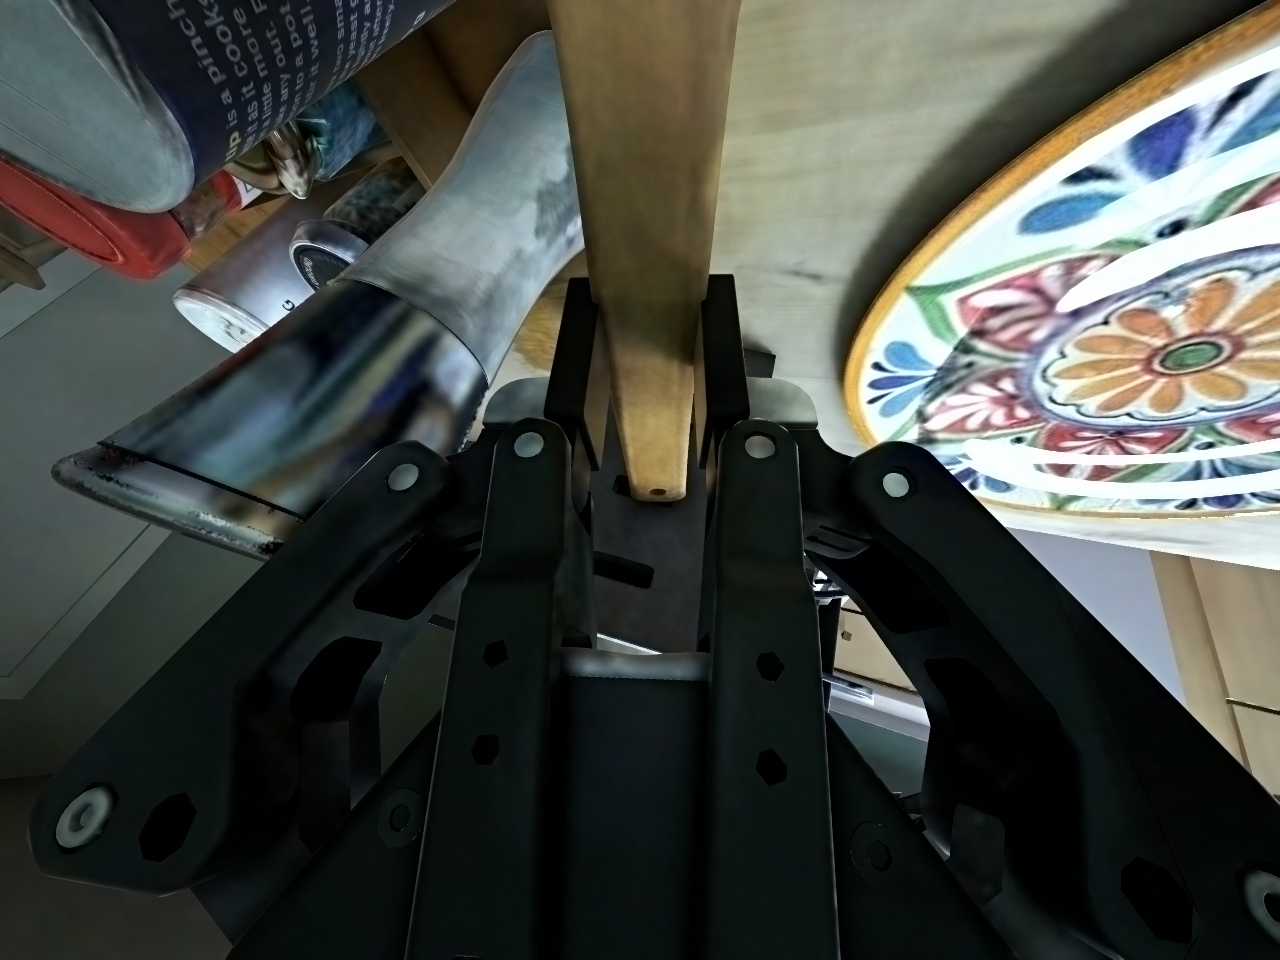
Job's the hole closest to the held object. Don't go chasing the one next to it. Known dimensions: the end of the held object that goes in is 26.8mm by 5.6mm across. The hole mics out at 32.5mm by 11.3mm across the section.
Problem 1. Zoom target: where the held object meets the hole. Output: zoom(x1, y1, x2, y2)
zoom(550, 340, 770, 560)
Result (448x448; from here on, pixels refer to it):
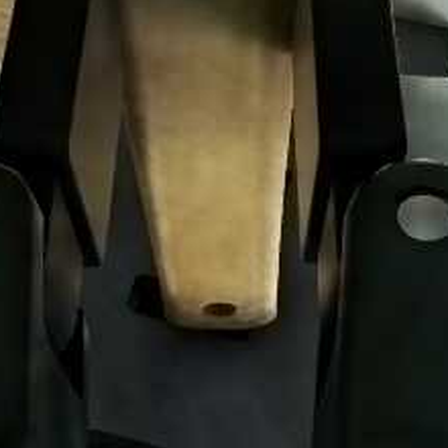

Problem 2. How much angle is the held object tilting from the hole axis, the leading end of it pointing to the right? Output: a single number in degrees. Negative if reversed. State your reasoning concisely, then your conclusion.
Leading end at [220, 319]
50 mm back along its center line: [217, 234]
If it were straight, that would be at [235, 220]
The difference has a component of 16.2 px to the left
At about 5.13 px/mm, that's 16.2 / 5.13 = 3.2 mm
Its tail end leans asin(3.2 / 50) = 4° that way, so its leading end points to the right
=> 4

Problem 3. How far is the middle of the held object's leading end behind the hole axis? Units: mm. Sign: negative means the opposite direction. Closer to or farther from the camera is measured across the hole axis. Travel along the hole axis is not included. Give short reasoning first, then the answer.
Leading end at [220, 319], hole at [190, 306]
Gap along the axis ≈ 2.2 mm
Pushed straight in, it lands at [220, 322]
Its miss has a component of 12.6 px toward the viewer
Scale that way ≈ 3.6 px/mm
Offset = 12.6 / 3.6 = 3.5 mm
=> -3.5

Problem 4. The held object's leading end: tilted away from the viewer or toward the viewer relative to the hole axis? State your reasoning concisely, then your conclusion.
Leading end at [220, 319]
50 mm back along its center line: [217, 234]
If it were straight, that would be at [235, 220]
The difference has a component of 15.7 px toward the viewer
At about 4.48 px/mm, that's 15.7 / 4.48 = 3.5 mm
Its tail end leans asin(3.5 / 50) = 4° that way, so its leading end points away from the viewer
=> Away

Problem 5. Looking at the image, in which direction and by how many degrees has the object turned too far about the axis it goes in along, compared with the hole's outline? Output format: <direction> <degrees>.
counterclockwise 15

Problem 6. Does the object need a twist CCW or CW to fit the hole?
It needs a 15° twist CW.
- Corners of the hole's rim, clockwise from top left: [136, 271], [257, 303], [246, 342], [123, 309]
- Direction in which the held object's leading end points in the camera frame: [0.05, 0.37, 0.93]
